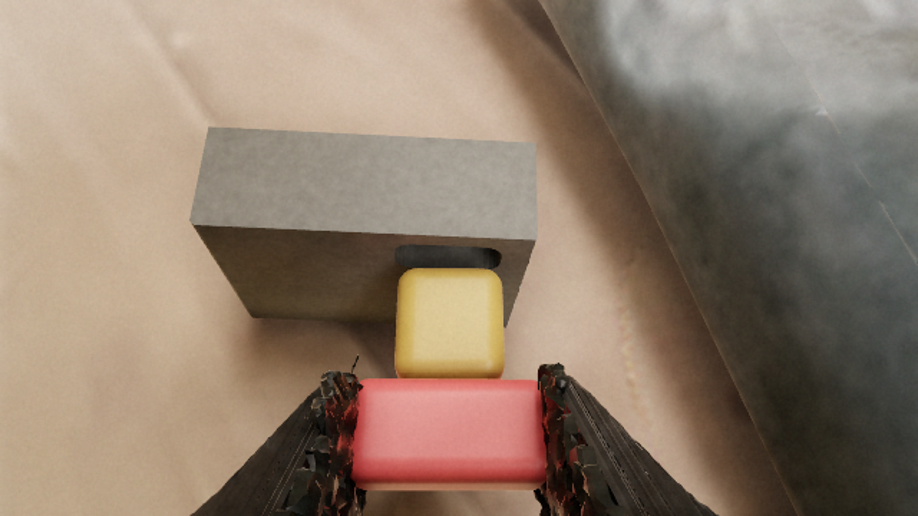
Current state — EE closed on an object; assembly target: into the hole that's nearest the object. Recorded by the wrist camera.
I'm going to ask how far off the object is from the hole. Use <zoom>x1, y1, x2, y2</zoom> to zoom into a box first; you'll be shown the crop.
<zoom>280, 166, 630, 516</zoom>
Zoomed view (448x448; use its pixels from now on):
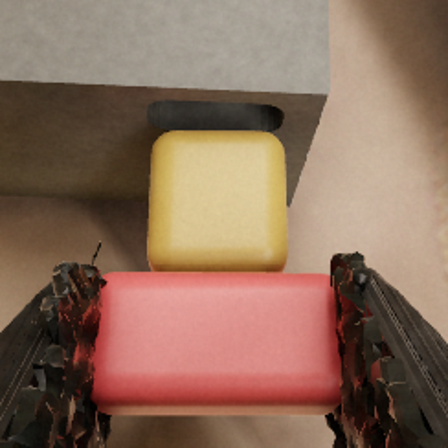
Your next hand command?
Tilt the object's tail end 4° to the far side, pivoting on its leading end. Move the object 2 mm to the near side. Then guide it straight in.
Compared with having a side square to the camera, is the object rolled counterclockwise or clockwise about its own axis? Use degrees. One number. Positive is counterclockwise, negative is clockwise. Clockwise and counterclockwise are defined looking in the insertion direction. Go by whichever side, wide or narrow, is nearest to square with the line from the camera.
0
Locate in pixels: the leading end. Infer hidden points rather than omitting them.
(218, 137)
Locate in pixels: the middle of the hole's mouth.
(214, 117)
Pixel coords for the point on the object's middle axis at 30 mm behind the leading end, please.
(217, 388)
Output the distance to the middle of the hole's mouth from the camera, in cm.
11.1 cm
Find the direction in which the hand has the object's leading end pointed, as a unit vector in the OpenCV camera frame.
[-0.01, -0.88, 0.47]
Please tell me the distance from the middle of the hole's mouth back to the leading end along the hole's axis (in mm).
2 mm
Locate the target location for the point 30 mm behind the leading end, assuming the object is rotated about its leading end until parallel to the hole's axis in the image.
(209, 391)
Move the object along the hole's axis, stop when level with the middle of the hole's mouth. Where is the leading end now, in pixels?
(218, 123)
